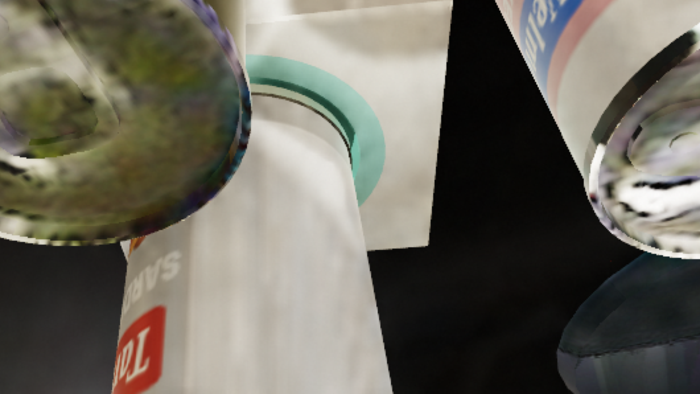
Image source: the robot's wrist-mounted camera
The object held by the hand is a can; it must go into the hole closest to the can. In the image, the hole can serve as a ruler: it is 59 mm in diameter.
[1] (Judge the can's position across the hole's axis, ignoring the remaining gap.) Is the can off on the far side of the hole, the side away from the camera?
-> No

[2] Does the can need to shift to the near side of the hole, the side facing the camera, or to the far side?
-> far

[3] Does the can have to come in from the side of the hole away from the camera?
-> No
